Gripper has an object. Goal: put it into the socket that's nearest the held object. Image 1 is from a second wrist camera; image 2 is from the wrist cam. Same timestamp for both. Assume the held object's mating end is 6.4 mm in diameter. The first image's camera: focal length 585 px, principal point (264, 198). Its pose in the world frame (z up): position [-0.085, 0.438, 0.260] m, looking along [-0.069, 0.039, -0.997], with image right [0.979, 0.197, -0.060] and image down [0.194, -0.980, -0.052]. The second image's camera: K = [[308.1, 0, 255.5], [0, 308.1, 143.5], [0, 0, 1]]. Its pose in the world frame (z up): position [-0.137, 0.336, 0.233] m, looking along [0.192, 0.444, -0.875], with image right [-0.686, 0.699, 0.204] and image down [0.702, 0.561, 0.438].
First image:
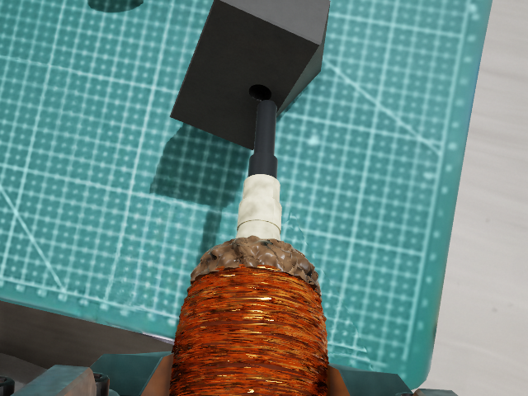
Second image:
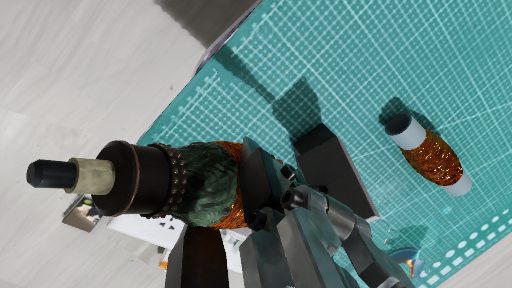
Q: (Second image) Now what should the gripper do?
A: Tilt the object's back end 8° toward the top of the picture and 3° nearer to the camera, pivoting on its leading end. Move the object 1.6 mm toward the top of the picture and 3.6 mm nearer to the camera. Then slide it straight in.
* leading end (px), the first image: (267, 105)
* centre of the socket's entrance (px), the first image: (260, 92)
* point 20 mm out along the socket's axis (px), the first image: (246, 139)
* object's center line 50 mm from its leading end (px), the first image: (258, 237)
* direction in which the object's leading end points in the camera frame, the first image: [0.05, -0.83, 0.56]
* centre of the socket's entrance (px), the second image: (322, 189)
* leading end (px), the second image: (315, 189)
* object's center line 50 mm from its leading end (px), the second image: (276, 187)
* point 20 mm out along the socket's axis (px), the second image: (312, 185)
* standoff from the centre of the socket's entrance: 2.4 mm
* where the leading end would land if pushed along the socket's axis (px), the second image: (316, 190)
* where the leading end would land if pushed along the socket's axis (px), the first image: (268, 99)
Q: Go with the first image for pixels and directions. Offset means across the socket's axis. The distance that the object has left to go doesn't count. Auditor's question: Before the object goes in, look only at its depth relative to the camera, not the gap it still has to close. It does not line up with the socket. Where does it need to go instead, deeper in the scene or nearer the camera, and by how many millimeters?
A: Nearer the camera, 2.1 mm
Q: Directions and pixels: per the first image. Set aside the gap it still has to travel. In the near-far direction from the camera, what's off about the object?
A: It's too far from the camera.
